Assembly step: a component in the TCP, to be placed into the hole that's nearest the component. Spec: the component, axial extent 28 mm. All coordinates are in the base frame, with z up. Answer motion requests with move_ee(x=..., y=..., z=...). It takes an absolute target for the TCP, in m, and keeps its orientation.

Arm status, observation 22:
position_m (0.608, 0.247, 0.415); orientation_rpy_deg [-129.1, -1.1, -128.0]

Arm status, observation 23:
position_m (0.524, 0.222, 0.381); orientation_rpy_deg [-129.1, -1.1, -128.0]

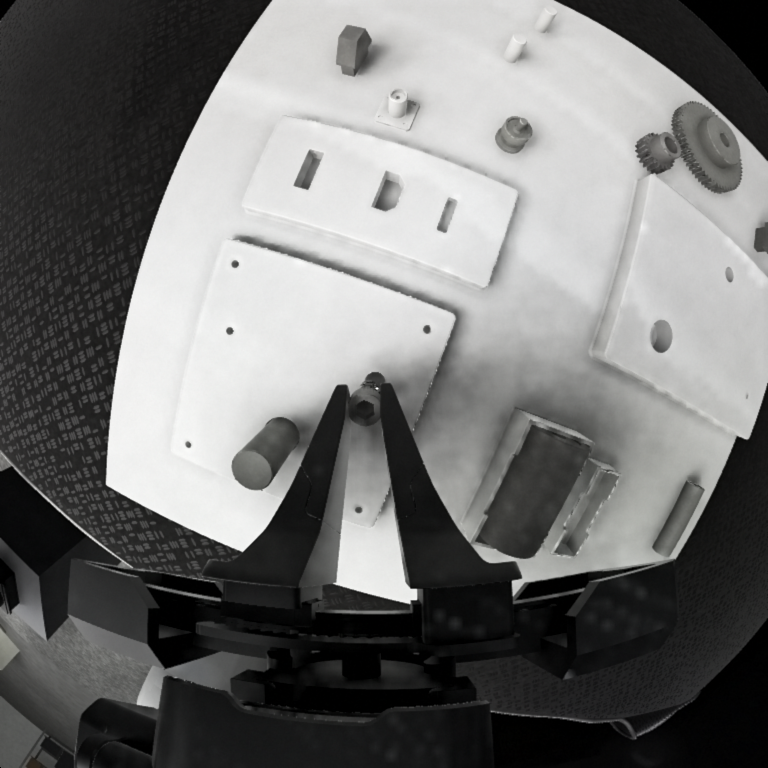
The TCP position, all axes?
(0.524, 0.222, 0.381)
